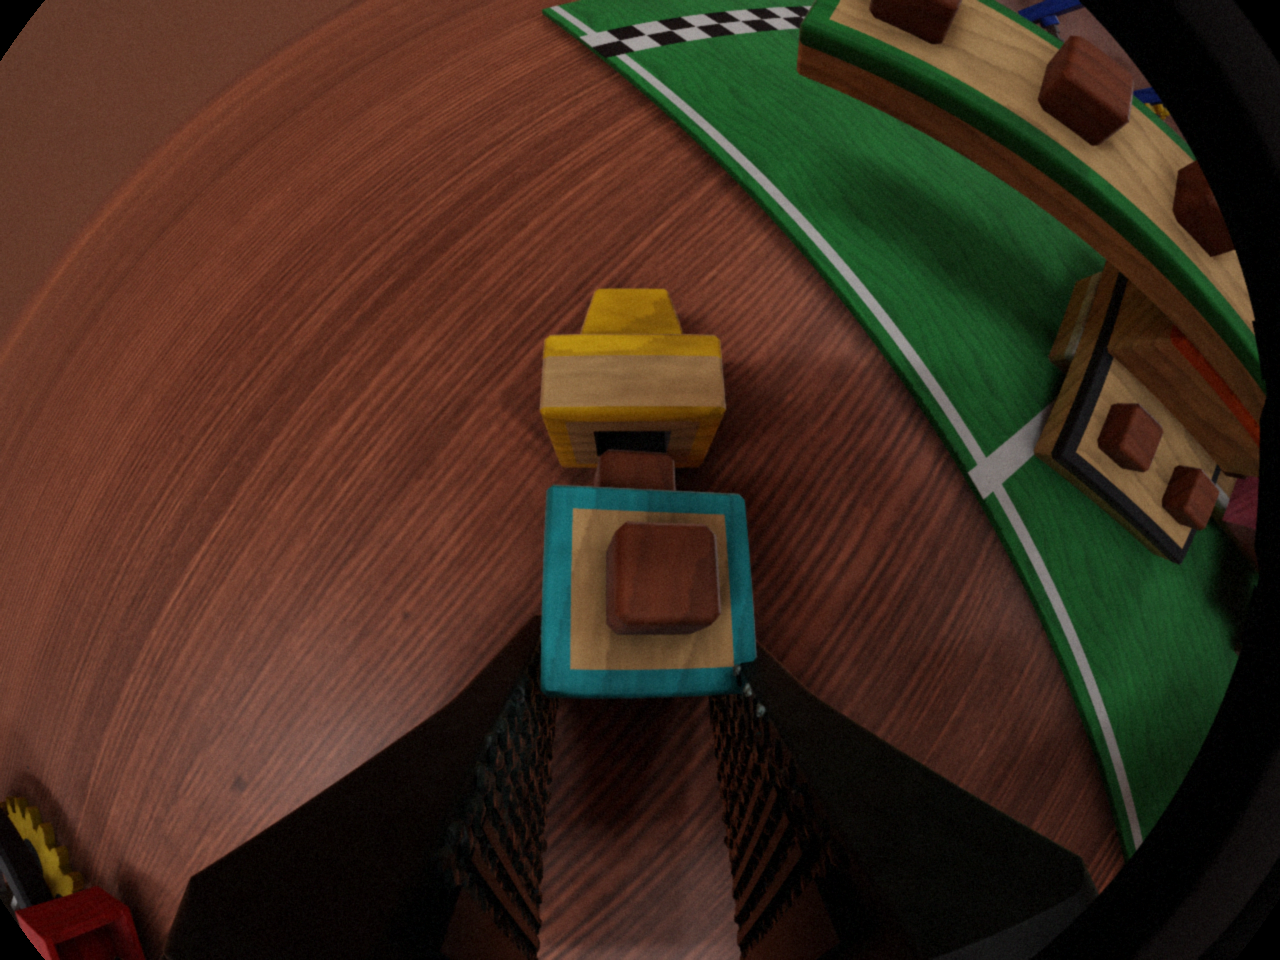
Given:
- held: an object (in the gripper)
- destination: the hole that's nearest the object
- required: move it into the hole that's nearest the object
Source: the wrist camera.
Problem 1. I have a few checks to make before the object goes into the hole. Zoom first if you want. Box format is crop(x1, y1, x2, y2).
crop(390, 290, 790, 690)
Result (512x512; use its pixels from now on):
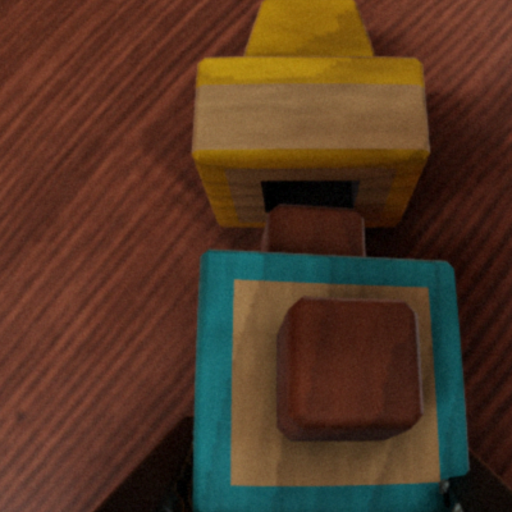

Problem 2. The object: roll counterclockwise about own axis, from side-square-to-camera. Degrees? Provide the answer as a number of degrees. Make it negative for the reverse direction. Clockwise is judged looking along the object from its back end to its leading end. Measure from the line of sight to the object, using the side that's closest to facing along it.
-10

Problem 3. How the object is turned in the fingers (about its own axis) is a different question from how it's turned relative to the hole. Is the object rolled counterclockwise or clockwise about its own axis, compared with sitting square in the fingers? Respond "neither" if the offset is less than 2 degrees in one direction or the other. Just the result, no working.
clockwise

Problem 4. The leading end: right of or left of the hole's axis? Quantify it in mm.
0.0 mm

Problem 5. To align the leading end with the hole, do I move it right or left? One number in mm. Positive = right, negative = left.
0.0

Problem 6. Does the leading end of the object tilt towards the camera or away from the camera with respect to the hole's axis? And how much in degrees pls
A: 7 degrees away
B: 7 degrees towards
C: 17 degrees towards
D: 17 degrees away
A

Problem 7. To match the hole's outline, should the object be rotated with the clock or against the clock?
against

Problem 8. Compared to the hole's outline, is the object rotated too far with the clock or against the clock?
with

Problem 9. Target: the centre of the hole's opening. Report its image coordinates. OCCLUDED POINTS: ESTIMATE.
[309, 198]

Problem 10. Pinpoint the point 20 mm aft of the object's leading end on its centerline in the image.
[312, 354]

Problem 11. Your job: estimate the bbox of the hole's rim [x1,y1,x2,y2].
[260, 180, 360, 213]

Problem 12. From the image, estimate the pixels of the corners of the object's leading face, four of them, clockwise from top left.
[269, 198], [365, 204], [345, 241], [260, 237]

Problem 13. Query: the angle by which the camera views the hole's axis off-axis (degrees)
70

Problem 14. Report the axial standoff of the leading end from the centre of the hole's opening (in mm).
4.0

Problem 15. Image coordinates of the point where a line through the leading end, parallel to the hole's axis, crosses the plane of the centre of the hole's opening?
[310, 196]
